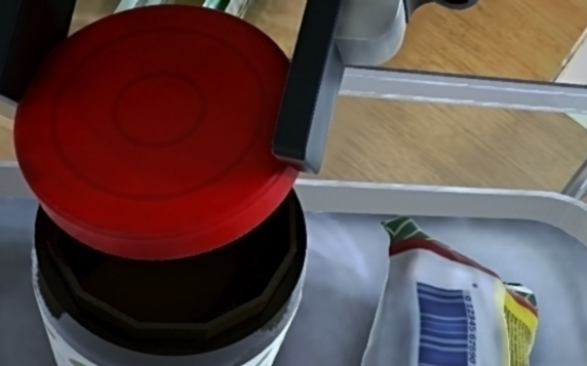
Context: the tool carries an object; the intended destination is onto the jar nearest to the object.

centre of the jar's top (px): [177, 216]
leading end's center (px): [169, 137]
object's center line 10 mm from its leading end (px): [160, 111]
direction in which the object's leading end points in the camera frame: [-0.03, 0.45, 0.89]
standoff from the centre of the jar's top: 9 mm
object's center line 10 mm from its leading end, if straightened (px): [170, 112]
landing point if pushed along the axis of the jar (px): [169, 157]
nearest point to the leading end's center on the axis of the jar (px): [177, 197]
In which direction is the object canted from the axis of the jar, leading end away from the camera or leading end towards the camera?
towards
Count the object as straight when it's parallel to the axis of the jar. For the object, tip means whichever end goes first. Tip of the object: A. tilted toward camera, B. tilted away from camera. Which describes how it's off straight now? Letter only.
A
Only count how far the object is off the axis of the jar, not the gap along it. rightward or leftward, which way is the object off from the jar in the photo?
leftward
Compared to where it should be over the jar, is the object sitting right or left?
left
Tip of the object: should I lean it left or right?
Left.
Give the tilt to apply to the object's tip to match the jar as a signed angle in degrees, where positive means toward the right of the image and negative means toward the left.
-12°
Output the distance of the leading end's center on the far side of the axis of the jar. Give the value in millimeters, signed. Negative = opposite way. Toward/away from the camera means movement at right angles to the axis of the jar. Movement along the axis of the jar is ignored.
+16
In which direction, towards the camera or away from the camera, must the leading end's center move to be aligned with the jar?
towards
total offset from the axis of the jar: 16 mm
